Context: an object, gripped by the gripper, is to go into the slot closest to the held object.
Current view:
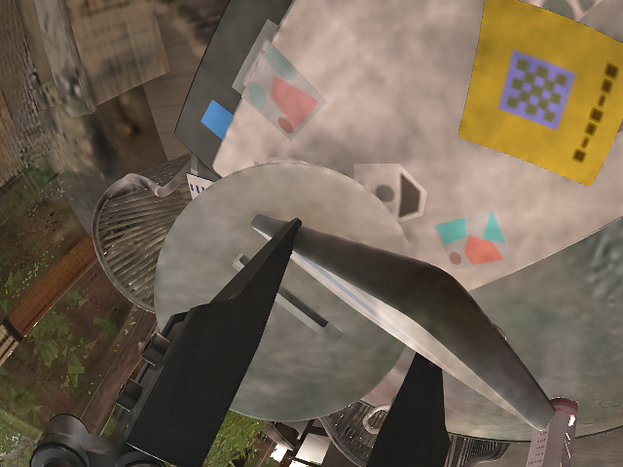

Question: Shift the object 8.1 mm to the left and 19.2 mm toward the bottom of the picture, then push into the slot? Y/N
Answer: No. Tilt the object's rear end 13° to the left and 8° toward the top of the picture, pivoting on its leading end. Then make that move, and guide it straight in.
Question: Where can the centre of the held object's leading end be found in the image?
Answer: (307, 263)
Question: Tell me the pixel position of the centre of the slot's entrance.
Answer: (288, 301)
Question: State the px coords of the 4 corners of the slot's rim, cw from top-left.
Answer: (240, 251), (344, 334), (334, 345), (230, 264)
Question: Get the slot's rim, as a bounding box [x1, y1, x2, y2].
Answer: [230, 251, 344, 345]
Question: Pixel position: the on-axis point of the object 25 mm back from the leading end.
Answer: (329, 276)
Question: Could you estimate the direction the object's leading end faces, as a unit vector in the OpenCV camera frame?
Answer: [-0.34, -0.11, 0.93]
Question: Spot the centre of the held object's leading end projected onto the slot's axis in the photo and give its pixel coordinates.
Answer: (289, 305)
